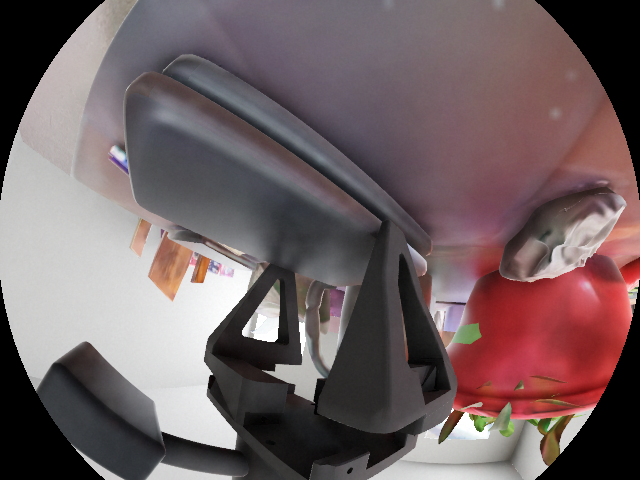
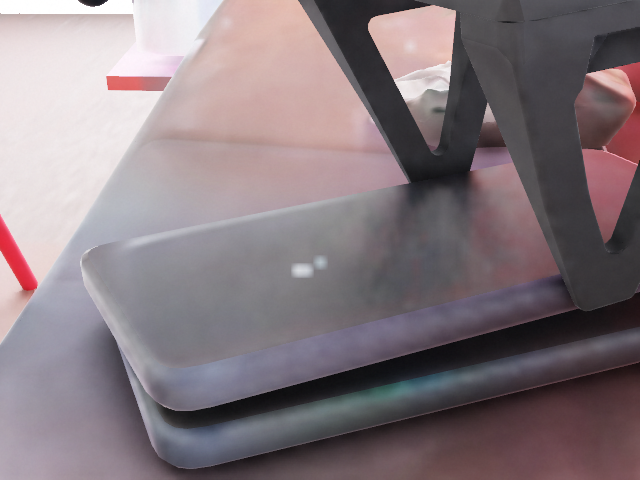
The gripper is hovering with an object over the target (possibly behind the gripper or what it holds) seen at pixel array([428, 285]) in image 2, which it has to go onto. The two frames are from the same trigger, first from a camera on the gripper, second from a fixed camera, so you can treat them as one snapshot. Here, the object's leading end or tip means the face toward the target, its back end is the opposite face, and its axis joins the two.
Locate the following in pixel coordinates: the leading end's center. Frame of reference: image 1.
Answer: (285, 223)
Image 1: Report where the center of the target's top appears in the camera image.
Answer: (301, 212)
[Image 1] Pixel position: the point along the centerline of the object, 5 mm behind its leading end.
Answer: (283, 231)
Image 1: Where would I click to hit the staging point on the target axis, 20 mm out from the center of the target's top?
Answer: (292, 249)
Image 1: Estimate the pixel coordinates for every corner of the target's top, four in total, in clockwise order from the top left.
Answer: (161, 60), (435, 256), (346, 262), (147, 169)
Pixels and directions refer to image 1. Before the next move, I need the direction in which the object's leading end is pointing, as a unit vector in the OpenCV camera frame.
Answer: [0.13, -0.90, 0.42]
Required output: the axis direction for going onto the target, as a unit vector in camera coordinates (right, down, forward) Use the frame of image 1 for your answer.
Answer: [0.19, -0.93, 0.32]
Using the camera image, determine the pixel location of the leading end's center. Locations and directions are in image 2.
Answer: (416, 272)
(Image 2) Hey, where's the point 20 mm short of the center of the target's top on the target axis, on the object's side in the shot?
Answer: (431, 220)
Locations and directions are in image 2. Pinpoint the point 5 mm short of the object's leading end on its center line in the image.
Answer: (415, 254)
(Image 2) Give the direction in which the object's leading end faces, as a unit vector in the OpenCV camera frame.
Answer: [0.08, 0.92, 0.38]
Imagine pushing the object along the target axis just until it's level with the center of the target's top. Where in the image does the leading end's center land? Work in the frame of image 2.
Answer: (415, 296)
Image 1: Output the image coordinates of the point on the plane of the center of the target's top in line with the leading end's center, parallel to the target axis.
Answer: (289, 209)
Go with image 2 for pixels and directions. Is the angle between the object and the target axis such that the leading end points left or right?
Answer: Right
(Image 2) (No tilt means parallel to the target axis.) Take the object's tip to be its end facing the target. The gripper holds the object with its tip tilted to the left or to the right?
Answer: The tip is tilted to the right.
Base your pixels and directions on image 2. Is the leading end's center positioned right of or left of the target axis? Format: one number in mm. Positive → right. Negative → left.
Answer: -3
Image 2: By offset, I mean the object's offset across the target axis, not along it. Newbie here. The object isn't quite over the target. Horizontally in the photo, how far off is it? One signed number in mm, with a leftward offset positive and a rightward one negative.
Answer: +3 mm
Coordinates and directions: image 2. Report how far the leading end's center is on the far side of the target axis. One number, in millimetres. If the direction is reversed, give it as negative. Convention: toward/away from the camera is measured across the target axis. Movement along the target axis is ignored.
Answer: -6
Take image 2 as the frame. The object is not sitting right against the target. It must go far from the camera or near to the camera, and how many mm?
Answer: Far from the camera, by 6 mm.
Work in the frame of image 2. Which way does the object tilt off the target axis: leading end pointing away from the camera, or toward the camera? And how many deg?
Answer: Toward, 5.5°
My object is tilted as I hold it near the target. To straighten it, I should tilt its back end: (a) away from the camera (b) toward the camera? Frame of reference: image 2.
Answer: b
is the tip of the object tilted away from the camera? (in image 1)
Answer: yes
